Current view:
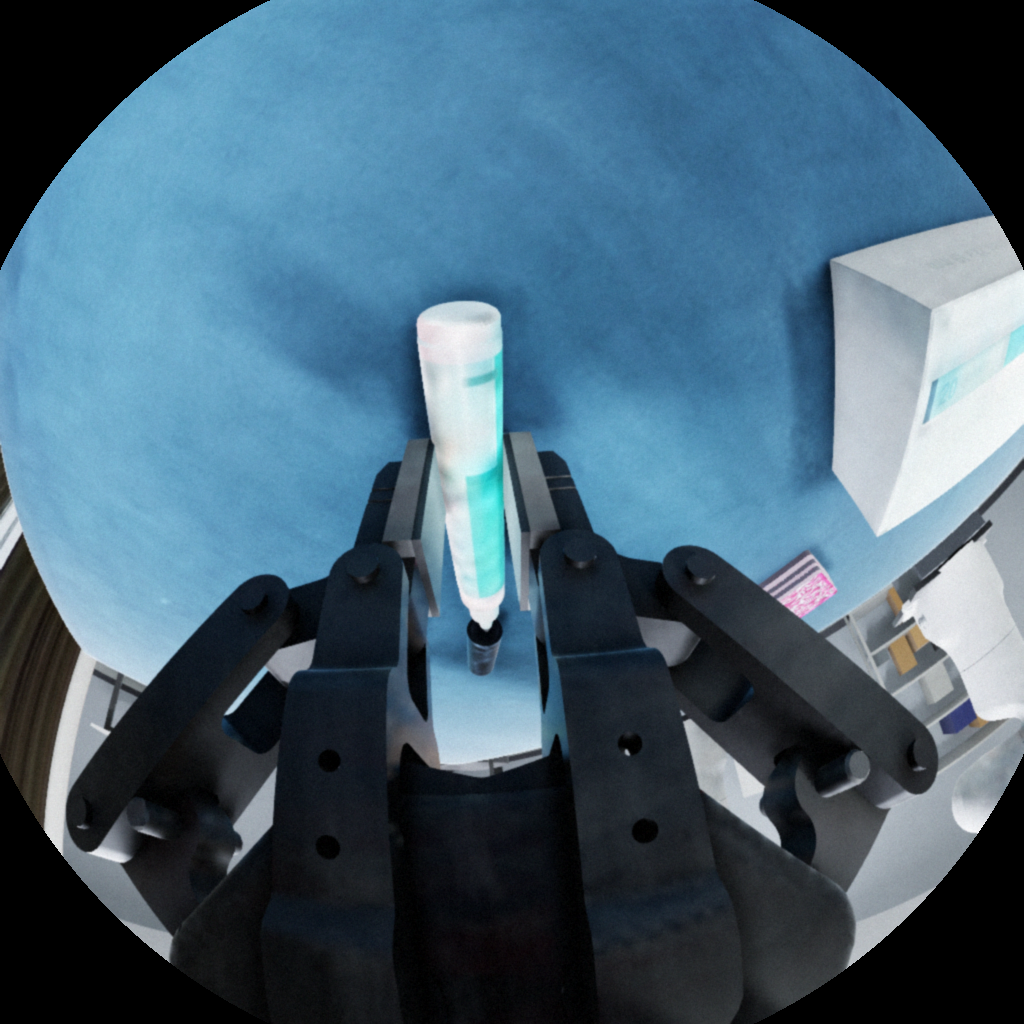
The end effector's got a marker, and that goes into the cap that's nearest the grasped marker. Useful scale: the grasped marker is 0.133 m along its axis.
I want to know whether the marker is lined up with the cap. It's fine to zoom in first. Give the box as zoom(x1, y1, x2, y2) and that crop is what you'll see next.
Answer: zoom(450, 580, 550, 680)
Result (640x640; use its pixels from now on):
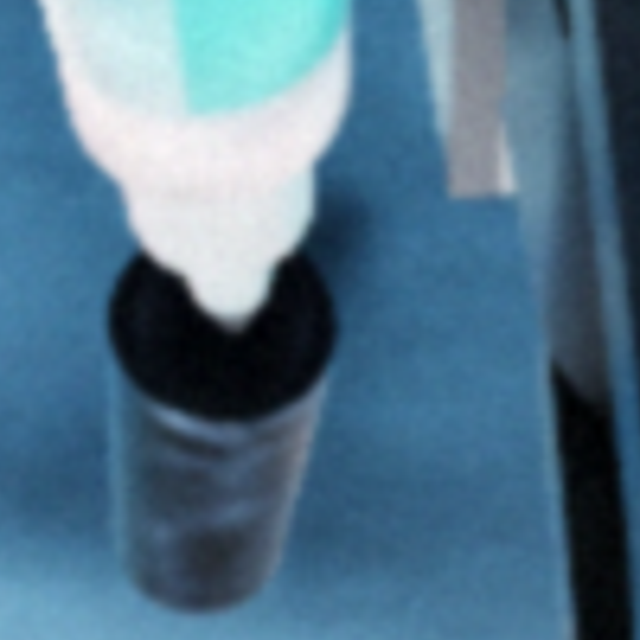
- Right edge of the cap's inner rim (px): (311, 330)
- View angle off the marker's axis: 25.4 degrees
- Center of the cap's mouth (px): (223, 319)
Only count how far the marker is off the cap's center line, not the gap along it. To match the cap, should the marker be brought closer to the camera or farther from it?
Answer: Farther
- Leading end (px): (234, 319)
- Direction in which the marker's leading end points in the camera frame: [-0.01, 0.68, 0.74]
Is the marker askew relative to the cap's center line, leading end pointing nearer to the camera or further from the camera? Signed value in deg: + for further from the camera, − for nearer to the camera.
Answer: 2.5
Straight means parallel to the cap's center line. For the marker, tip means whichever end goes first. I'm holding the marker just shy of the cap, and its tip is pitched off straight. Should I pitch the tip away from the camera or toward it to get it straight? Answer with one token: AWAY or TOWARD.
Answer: TOWARD
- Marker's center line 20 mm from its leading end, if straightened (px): (252, 173)
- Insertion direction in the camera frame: [-0.11, 0.70, 0.71]
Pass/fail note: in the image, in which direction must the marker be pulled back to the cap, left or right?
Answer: Left
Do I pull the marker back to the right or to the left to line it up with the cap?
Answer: left
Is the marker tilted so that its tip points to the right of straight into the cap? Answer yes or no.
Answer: yes
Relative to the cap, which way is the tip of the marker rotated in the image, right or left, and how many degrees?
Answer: Right, 5.7 degrees
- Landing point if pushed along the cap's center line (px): (230, 348)
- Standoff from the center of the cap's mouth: 4.6 mm
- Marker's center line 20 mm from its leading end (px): (218, 181)
